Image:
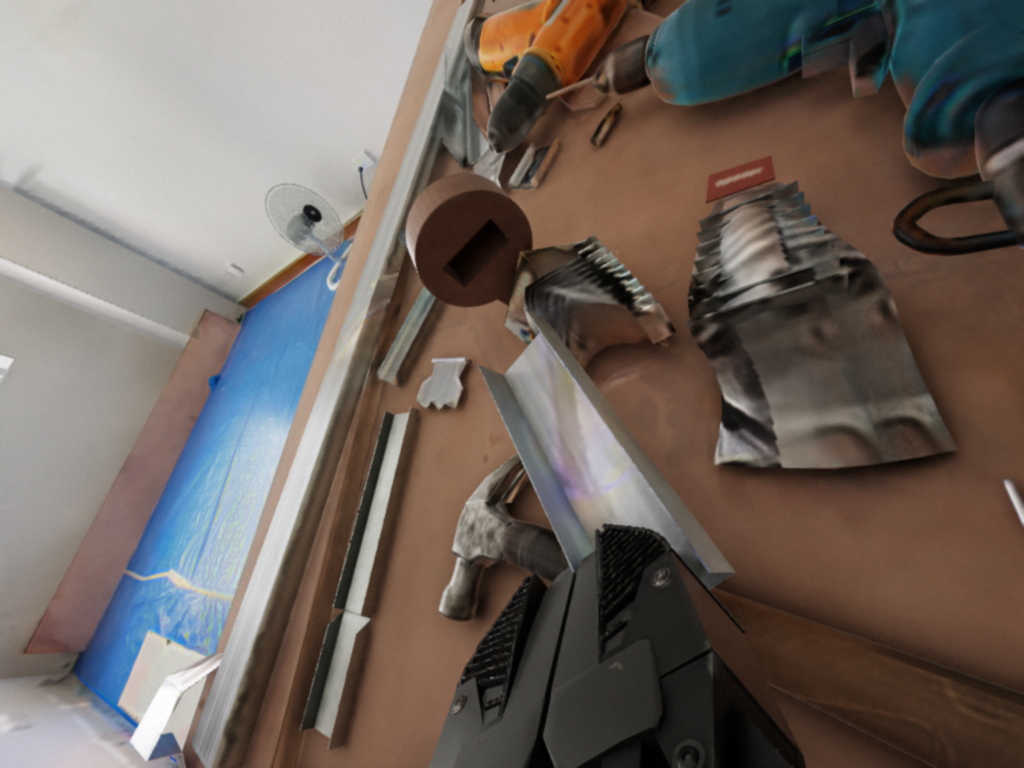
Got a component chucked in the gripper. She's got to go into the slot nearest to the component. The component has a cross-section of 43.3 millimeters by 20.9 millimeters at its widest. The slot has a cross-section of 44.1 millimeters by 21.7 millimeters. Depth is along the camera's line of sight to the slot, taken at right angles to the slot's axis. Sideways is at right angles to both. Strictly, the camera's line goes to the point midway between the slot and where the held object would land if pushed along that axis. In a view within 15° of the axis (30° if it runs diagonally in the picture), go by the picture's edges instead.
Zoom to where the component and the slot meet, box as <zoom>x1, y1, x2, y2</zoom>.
<zoom>340, 130, 830, 620</zoom>
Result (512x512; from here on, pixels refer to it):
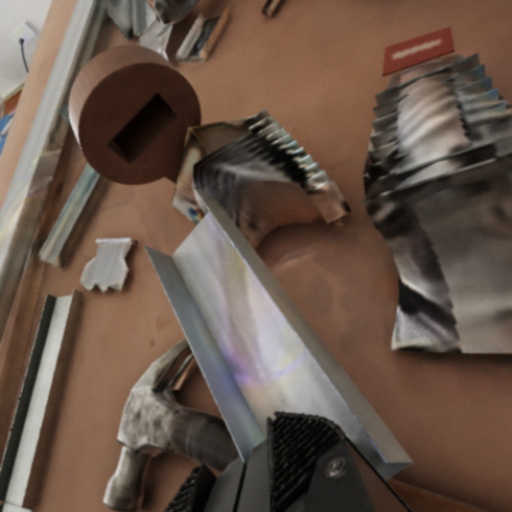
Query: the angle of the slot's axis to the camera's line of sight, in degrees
31°
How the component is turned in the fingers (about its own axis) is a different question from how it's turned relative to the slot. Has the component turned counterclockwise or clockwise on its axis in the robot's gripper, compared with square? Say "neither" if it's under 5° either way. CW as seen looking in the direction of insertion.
Counterclockwise
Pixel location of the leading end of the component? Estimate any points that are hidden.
[180, 223]
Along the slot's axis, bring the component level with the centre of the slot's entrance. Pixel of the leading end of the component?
[144, 161]
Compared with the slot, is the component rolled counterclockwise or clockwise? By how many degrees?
Counterclockwise, 10°
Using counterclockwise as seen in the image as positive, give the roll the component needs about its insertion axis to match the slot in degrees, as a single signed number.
-10
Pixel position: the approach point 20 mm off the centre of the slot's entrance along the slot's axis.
[152, 145]
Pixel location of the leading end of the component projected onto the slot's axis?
[181, 190]
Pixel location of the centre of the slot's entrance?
[142, 130]
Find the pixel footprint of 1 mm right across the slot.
1.6
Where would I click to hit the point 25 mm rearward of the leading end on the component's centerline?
[197, 251]
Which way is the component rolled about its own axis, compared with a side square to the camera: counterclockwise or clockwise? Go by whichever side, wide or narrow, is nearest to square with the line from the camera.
Counterclockwise
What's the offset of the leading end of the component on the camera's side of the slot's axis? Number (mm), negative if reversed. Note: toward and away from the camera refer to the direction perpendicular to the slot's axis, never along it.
-19.8
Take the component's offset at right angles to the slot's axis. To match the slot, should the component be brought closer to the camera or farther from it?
Closer
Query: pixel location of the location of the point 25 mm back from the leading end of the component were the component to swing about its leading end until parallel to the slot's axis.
[198, 252]
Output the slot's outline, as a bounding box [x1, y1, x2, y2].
[106, 92, 178, 164]
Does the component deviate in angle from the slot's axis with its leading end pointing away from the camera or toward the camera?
Away
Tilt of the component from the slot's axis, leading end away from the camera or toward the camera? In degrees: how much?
Away, 2°
